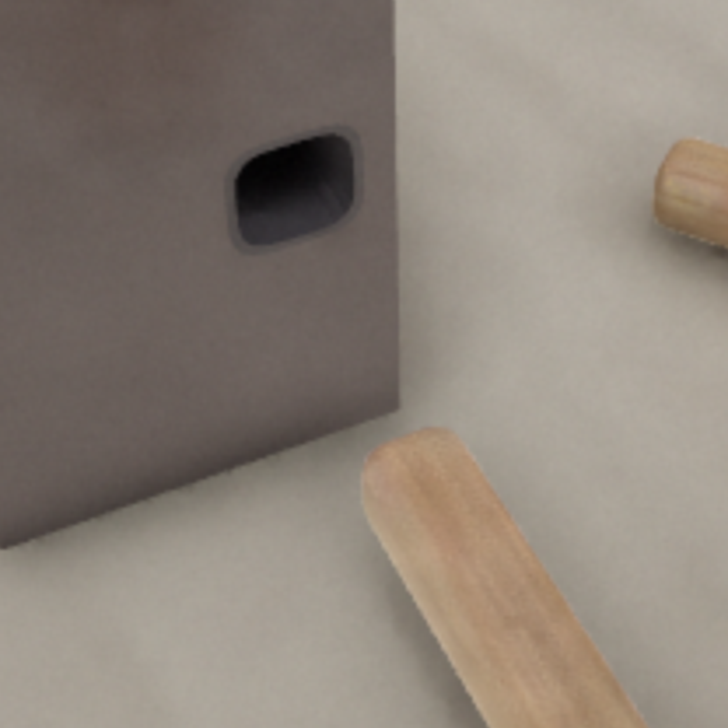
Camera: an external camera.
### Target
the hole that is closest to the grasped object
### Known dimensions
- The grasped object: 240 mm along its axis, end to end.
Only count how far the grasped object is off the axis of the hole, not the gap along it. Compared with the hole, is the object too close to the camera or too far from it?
Too far
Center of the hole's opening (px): (295, 191)
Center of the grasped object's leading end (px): (402, 460)
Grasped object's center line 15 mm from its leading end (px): (504, 625)
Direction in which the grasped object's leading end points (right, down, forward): [-0.47, -0.67, 0.57]
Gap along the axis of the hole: 23.4 mm
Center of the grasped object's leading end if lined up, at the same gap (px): (432, 408)
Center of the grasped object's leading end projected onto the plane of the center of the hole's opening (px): (270, 241)
